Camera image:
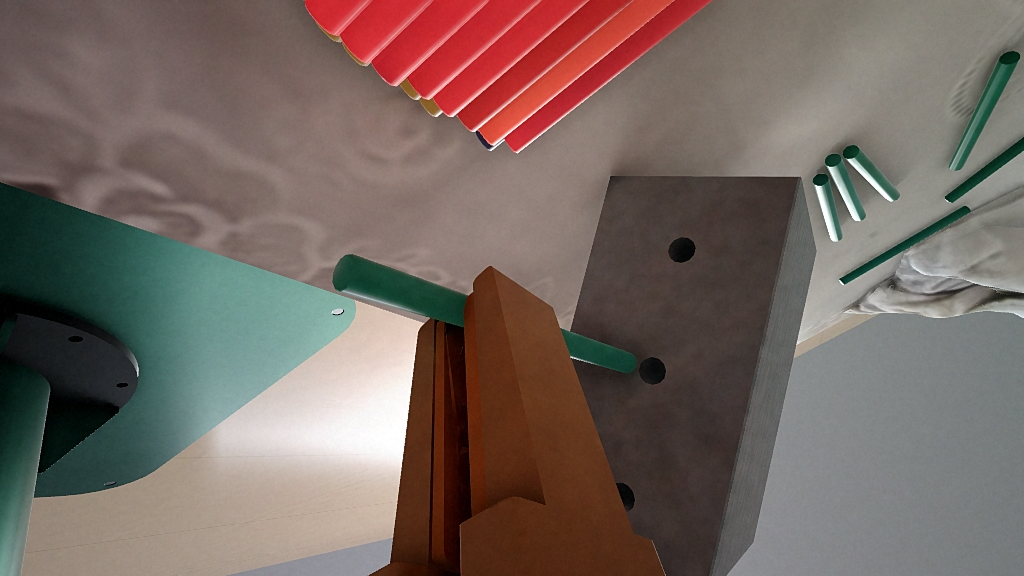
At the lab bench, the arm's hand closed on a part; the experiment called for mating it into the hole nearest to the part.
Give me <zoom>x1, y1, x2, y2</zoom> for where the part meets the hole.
<zoom>530, 270, 680, 420</zoom>
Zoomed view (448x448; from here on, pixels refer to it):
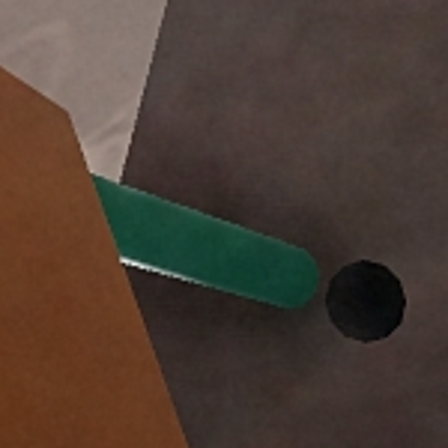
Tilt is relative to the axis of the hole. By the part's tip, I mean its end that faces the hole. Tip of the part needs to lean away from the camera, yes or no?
Yes
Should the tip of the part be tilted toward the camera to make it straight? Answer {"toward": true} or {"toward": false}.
{"toward": false}
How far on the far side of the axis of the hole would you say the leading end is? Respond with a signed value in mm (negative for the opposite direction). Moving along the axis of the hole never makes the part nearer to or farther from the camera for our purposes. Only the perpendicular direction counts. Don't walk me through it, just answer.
6
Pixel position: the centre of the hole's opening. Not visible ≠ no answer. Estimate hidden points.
[365, 301]
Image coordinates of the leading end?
[292, 277]
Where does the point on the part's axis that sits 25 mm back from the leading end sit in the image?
[118, 222]
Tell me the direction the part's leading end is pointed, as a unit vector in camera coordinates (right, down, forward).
[0.65, 0.27, 0.71]
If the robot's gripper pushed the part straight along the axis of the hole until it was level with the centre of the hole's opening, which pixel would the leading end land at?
[294, 278]
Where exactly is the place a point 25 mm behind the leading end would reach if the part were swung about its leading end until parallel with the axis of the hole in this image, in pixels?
[146, 240]
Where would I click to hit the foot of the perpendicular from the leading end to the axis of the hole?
[362, 300]
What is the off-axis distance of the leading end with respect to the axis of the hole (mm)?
6 mm
